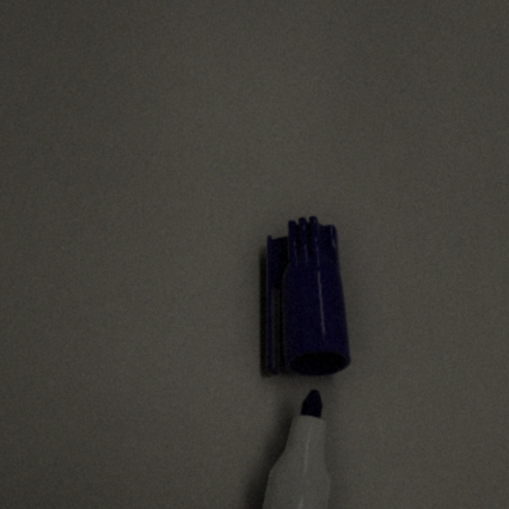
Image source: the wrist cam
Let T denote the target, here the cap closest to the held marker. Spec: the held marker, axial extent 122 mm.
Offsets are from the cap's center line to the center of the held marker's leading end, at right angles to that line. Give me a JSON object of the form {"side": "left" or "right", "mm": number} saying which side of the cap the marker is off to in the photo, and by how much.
{"side": "left", "mm": 1.1}
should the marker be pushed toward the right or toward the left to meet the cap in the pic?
toward the right
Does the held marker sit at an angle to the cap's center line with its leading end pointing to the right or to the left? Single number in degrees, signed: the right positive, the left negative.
12.5
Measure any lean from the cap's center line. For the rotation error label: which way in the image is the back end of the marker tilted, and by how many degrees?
Left, 12.5°
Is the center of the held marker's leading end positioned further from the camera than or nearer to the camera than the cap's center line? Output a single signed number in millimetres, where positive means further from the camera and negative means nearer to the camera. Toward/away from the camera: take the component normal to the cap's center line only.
-5.7
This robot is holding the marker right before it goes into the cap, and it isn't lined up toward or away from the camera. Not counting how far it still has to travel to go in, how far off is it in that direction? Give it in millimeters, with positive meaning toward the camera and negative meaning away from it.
+5.7 mm
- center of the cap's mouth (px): (318, 364)
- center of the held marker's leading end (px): (315, 389)
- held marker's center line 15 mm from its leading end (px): (303, 455)
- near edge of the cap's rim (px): (317, 352)
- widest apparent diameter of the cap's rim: 56 px
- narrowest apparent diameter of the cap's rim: 23 px
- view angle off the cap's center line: 66.0°
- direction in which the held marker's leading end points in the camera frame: [0.15, -0.88, 0.45]
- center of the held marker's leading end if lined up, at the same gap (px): (320, 398)
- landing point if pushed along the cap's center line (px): (312, 354)
